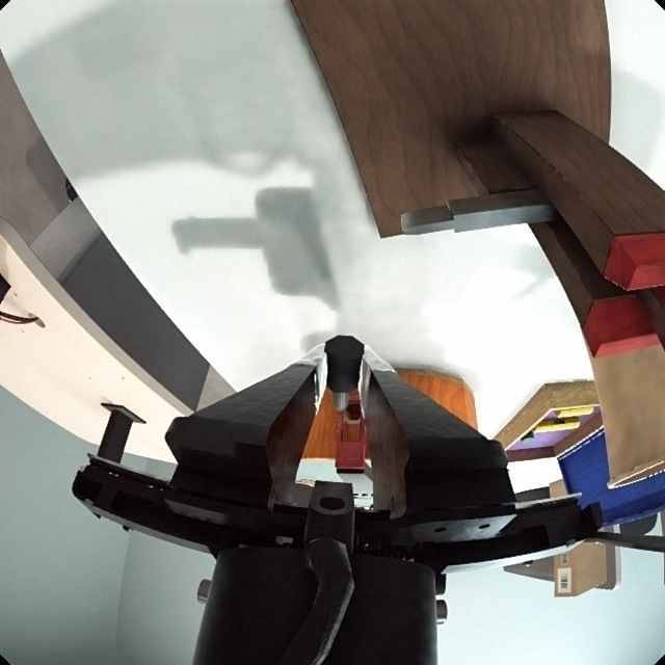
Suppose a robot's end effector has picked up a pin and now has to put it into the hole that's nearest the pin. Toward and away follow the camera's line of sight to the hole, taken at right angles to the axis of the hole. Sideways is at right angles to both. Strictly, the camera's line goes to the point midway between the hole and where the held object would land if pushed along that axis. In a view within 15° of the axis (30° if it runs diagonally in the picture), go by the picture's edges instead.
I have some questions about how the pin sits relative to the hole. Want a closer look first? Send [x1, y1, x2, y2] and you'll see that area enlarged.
[270, 360, 380, 470]
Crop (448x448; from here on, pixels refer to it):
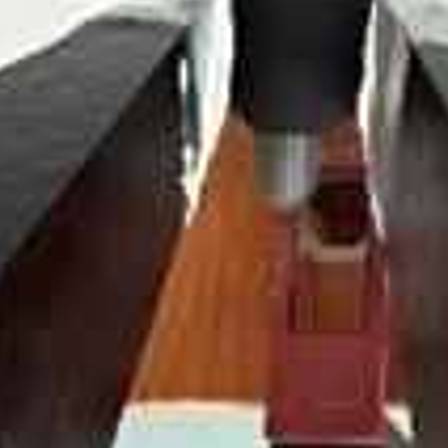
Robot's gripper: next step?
Tilt the pin's tail end 19° left and 3° closer to the camera, pivoting on its leading end. Move the pin 2.2 mm right. Then slide it straight in.
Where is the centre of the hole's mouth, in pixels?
(332, 250)
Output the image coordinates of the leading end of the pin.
(283, 194)
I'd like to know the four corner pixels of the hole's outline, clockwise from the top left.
(303, 174), (371, 171), (363, 330), (291, 331)
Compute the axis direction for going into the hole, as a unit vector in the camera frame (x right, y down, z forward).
[0.25, 0.60, 0.76]
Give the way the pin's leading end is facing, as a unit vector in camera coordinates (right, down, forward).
[-0.03, 0.76, 0.64]
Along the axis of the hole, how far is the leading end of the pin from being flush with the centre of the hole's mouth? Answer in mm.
22.9 mm
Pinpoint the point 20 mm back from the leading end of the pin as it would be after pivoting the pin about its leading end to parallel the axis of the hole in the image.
(242, 122)
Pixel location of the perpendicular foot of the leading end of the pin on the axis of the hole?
(296, 183)
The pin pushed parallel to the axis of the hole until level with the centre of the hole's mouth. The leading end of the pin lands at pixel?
(321, 260)
